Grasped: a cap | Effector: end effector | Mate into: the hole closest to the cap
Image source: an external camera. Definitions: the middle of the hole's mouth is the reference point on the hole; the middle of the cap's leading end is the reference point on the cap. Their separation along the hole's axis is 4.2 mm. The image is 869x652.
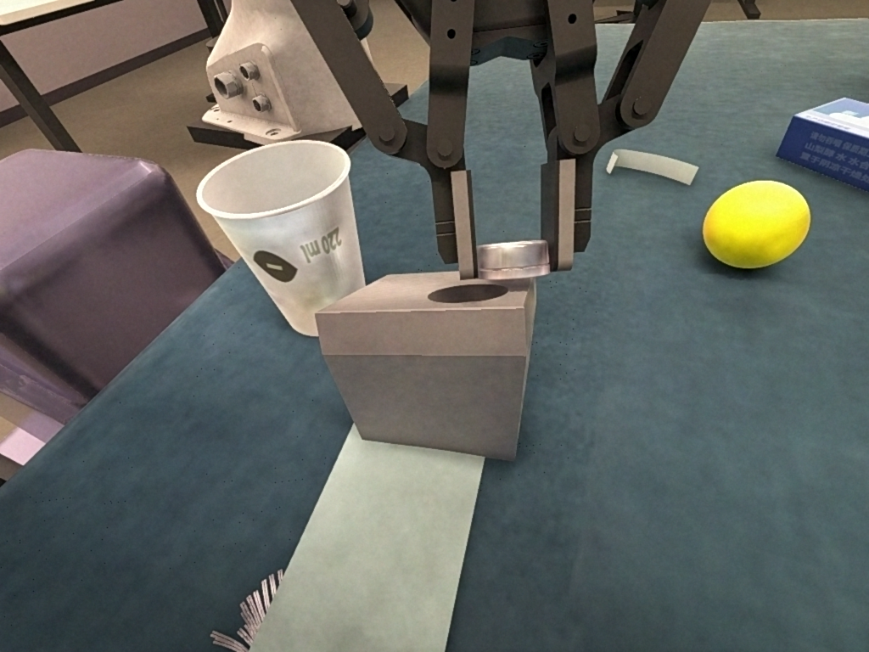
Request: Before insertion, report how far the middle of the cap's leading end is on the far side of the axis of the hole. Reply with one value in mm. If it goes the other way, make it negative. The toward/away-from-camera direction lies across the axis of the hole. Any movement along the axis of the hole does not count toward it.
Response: 6
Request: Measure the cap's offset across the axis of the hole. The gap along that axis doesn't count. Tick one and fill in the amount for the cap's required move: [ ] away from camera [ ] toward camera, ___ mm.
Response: Toward camera, 6 mm
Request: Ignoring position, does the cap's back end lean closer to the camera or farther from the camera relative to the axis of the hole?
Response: Farther
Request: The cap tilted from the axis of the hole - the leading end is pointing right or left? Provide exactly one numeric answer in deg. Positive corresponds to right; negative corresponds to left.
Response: 0
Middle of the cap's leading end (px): (511, 275)
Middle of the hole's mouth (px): (467, 292)
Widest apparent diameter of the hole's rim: 81 px
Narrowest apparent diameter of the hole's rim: 18 px
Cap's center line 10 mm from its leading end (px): (510, 248)
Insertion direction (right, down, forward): [0.10, 0.95, 0.29]
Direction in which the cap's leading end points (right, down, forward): [0.09, 0.98, 0.19]
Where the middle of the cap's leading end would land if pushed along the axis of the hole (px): (512, 286)
